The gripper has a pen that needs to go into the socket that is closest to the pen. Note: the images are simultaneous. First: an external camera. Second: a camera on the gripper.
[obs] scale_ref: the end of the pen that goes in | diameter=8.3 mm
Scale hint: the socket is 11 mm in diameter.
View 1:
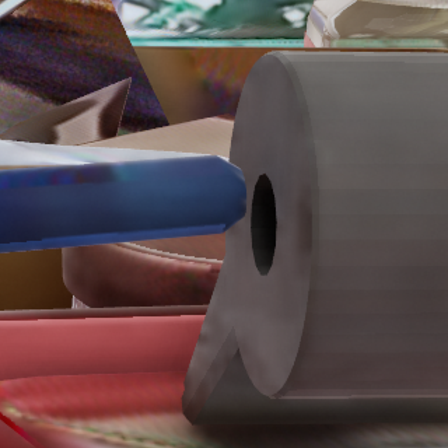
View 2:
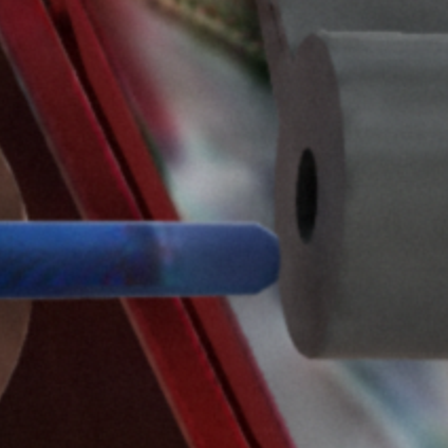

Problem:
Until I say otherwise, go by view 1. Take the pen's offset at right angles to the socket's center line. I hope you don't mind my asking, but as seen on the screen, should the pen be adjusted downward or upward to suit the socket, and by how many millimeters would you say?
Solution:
Downward, 3.3 mm
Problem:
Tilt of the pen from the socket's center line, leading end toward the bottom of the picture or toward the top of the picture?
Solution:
Up
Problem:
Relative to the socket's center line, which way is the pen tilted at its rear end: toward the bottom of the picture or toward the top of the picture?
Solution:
Down
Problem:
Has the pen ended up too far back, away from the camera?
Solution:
No
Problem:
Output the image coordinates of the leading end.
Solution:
(240, 192)
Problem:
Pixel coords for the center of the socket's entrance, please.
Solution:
(263, 224)
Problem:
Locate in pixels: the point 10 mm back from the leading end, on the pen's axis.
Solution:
(141, 200)
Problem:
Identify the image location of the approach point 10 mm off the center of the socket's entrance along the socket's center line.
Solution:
(170, 224)
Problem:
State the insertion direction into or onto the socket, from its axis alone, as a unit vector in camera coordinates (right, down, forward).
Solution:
[1.00, 0.00, 0.07]
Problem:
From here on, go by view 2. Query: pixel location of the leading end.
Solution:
(277, 258)
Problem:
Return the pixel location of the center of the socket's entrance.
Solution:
(306, 195)
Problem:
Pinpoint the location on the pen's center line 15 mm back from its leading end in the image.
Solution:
(140, 259)
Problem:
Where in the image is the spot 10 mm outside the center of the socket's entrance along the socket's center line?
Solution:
(219, 194)
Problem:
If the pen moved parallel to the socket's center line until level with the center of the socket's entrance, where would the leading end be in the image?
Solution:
(316, 259)
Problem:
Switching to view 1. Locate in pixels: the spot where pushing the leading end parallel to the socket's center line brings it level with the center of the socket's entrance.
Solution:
(284, 192)
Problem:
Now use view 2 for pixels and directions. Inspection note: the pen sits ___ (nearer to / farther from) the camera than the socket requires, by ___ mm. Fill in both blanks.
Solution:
Nearer to, 5.6 mm
